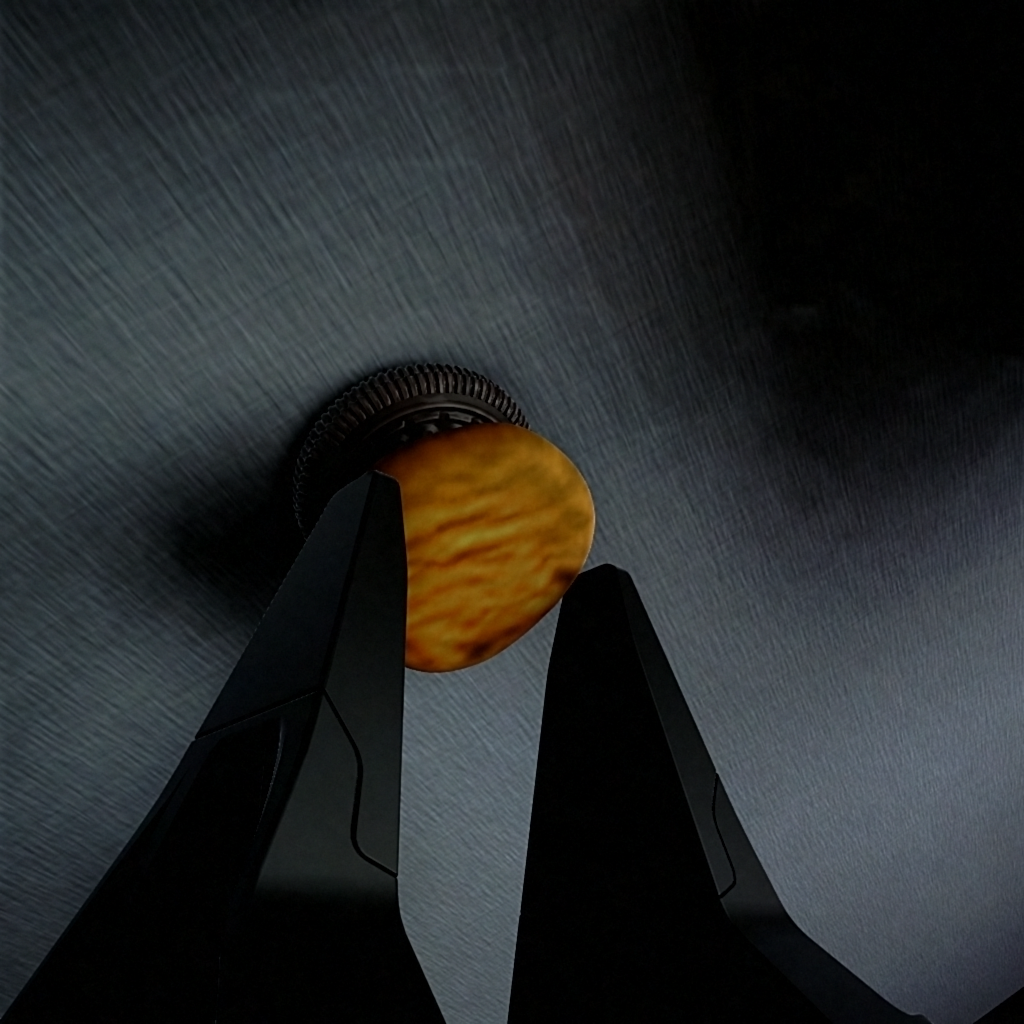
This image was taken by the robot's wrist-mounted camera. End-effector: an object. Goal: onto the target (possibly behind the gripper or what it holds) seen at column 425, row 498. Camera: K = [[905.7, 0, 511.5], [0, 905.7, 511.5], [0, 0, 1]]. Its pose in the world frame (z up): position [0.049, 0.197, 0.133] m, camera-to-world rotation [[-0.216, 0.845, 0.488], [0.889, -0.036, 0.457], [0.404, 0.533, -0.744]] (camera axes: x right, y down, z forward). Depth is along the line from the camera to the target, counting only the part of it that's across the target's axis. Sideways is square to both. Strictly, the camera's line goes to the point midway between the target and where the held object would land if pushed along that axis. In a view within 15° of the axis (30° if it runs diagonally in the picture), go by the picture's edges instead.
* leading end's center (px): (455,543)
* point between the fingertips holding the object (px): (479,531)
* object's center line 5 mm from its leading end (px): (467,561)
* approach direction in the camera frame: [-0.40, -0.53, 0.74]
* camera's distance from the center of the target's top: 15.7 cm
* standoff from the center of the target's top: 17.1 mm
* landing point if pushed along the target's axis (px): (419,487)

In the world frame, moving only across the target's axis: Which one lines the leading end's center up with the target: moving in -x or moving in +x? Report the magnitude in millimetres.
+x, 2.3 mm

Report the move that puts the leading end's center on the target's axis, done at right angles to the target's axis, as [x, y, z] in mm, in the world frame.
[2.3, 1.4, 0.0]

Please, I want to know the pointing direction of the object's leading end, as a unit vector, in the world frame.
[0.02, -0.01, -1.00]

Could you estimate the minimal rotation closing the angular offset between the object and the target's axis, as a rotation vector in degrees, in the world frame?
[0, 1, 0]

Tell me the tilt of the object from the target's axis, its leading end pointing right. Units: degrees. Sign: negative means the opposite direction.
-1.0

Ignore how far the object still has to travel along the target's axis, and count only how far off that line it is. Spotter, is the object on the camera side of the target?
Yes

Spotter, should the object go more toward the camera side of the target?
No
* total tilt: 1.1°
